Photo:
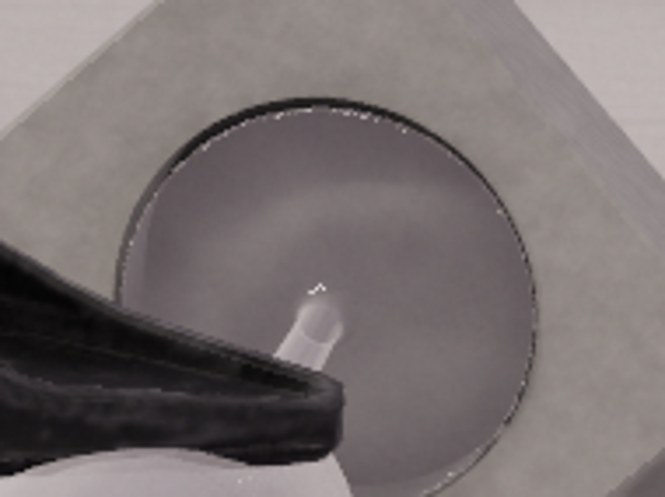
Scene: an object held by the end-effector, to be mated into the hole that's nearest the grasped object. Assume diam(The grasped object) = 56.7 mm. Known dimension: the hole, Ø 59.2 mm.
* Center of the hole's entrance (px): [323, 310]
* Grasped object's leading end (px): [327, 311]
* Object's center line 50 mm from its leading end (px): [275, 403]
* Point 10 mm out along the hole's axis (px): [308, 327]
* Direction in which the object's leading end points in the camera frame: [0.14, -0.11, 0.98]
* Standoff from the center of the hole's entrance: 3 mm
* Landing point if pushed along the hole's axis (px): [332, 305]
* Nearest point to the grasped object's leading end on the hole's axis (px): [318, 315]
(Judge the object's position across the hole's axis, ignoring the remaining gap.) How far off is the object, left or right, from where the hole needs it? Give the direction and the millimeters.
1 mm right
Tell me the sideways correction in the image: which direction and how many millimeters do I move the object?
Left, 1 mm
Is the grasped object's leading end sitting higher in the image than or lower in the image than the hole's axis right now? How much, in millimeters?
Higher, 1 mm
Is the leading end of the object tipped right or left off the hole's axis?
Left
